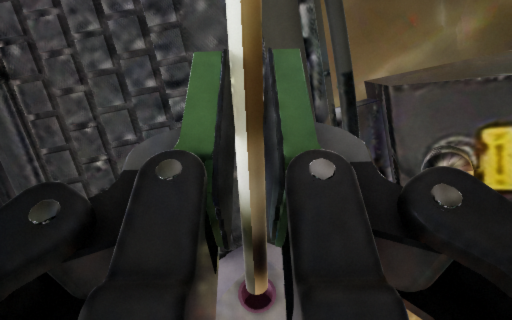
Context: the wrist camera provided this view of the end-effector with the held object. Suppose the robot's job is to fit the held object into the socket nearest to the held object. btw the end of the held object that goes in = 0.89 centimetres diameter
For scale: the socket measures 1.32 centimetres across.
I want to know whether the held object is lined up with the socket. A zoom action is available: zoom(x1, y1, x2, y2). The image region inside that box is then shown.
zoom(190, 200, 310, 320)
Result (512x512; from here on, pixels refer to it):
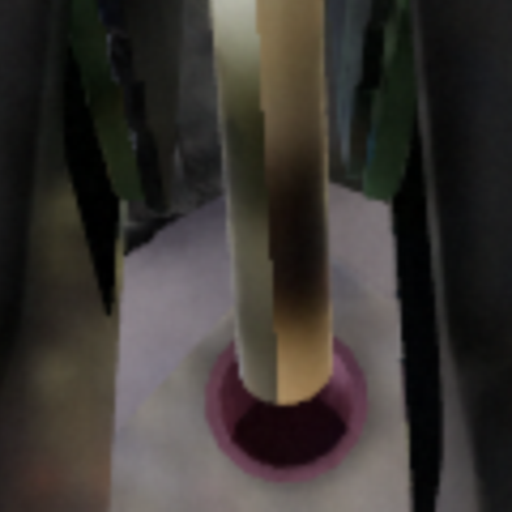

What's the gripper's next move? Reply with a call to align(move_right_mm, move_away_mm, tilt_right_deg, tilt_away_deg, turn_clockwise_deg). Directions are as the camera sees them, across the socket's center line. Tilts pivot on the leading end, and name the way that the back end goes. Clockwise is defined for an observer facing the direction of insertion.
align(-0.2, 0.0, -1, -17, 0)
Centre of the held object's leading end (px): [285, 364]
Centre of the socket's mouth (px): [286, 398]
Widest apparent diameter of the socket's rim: 137 px
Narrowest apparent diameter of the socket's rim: 133 px
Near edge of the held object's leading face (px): [288, 405]
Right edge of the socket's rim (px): [354, 392]
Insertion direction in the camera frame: [0.03, 0.69, 0.73]
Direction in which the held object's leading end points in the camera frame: [0.03, 0.87, 0.50]
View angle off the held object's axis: 40°
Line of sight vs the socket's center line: 22°
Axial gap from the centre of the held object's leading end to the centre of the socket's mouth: 7.8 mm
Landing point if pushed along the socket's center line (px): [288, 397]
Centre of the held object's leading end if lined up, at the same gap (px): [284, 365]
